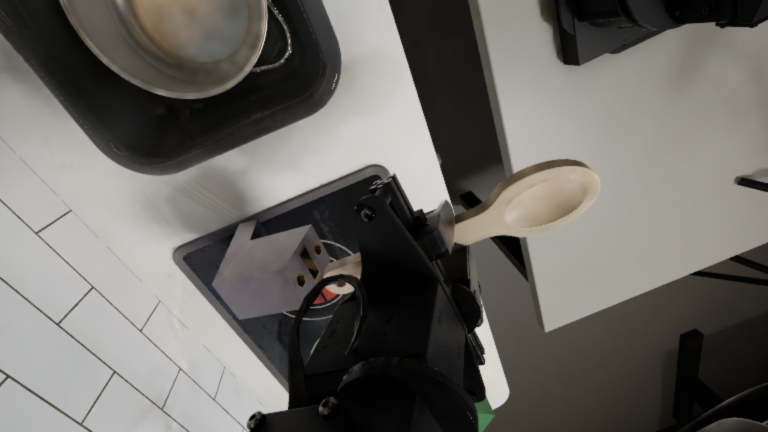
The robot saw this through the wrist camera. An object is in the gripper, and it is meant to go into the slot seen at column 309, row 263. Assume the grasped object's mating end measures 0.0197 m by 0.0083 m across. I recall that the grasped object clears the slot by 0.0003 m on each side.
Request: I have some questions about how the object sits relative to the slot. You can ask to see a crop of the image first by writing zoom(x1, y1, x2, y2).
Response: zoom(230, 200, 380, 350)
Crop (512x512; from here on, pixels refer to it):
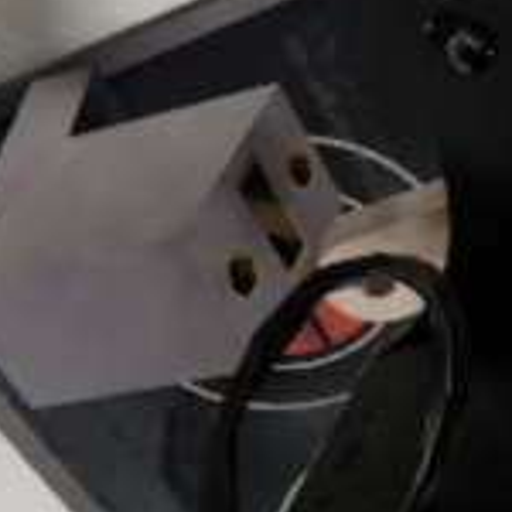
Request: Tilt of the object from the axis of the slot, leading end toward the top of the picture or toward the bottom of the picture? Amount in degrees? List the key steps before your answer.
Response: Leading end at [329, 283]
10 mm back along its center line: [377, 264]
If it were straight, that would be at [379, 273]
The difference has a component of 9.1 px toward the top of the picture
At about 5.88 px/mm, that's 9.1 / 5.88 = 1.5 mm
Its back end leans asin(1.5 / 10) = 9° that way, so its leading end points toward the bottom of the picture
So: down, 9 degrees
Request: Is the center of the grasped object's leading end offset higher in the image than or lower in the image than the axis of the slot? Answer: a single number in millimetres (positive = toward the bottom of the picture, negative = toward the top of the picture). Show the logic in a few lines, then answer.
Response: Leading end at [329, 283], slot at [272, 217]
Gap along the axis ≈ 13.3 mm
Pushed straight in, it lands at [265, 296]
Its miss has a component of 75.8 px toward the bottom of the picture
Scale that way ≈ 5.55 px/mm
Offset = 75.8 / 5.55 = 13.7 mm
So: 13.7
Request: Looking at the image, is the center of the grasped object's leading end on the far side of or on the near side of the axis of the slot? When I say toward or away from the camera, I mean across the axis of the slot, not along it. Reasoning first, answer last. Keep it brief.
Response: Leading end at [329, 283], slot at [272, 217]
Gap along the axis ≈ 13.3 mm
Pushed straight in, it lands at [265, 296]
Its miss has a component of 21.4 px to the near side
Scale that way ≈ 3.08 px/mm
Offset = 21.4 / 3.08 = 6.9 mm
So: near side
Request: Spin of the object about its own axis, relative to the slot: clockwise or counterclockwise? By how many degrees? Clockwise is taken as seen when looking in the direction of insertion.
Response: counterclockwise, 4 degrees
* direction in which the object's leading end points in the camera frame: [-0.88, 0.38, 0.28]
